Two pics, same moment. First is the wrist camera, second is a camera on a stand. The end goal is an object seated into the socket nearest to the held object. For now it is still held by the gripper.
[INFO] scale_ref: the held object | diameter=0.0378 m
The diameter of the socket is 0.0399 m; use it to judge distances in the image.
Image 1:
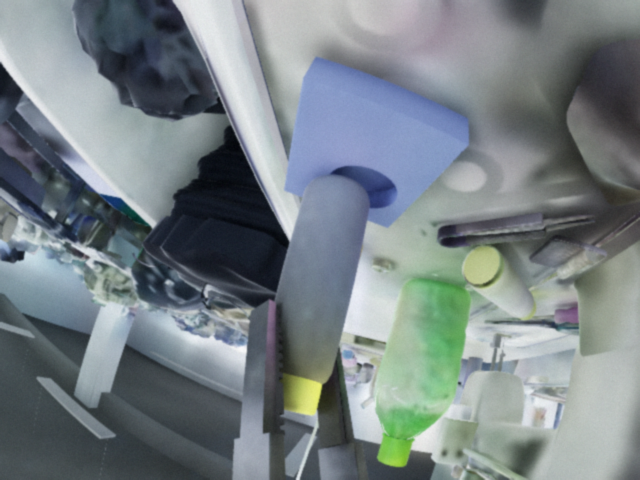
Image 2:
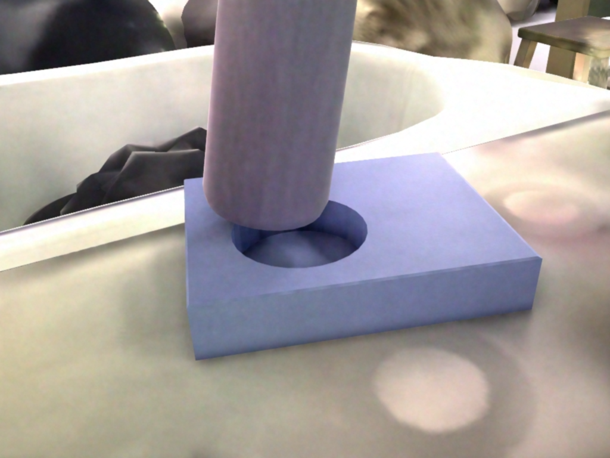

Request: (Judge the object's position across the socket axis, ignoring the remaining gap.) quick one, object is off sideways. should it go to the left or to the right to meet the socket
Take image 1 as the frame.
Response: to the right

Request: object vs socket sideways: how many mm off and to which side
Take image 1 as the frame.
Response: 12.1 mm, left

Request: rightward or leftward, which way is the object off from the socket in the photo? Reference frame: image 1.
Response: leftward

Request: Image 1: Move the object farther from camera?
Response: No

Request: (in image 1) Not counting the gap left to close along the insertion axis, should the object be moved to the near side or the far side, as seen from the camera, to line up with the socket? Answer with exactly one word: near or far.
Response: near

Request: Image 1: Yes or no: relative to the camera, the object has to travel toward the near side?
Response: Yes

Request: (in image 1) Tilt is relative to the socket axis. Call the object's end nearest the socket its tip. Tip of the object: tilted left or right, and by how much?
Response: Left by 3°

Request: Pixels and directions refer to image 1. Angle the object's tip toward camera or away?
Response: toward
